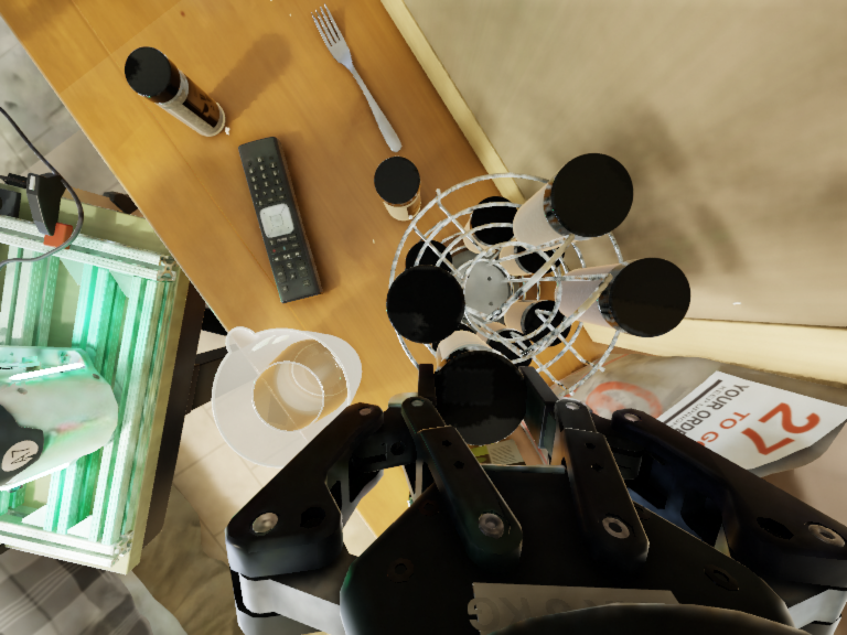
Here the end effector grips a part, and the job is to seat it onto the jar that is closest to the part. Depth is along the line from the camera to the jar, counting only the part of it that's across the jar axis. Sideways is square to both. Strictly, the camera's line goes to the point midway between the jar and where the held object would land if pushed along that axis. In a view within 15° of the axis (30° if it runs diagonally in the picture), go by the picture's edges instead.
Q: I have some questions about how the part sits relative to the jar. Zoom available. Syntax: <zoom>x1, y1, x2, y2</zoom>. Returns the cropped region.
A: <zoom>360, 280, 550, 470</zoom>
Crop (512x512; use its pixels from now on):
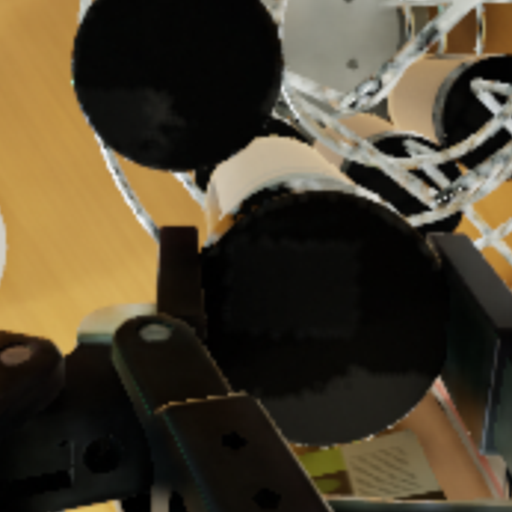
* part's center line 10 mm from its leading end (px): (319, 316)
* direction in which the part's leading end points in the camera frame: [0.02, -0.08, 1.00]
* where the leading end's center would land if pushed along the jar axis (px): (285, 244)
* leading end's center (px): (311, 299)
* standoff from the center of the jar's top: 41.3 mm
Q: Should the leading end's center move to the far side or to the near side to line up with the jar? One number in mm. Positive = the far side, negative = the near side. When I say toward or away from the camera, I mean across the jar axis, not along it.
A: 6.1
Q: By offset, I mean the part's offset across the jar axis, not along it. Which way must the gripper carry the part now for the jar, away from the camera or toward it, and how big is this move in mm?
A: Away from the camera, 6.1 mm.
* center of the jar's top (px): (305, 263)
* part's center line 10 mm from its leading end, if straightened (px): (320, 316)
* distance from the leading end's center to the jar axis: 6.4 mm
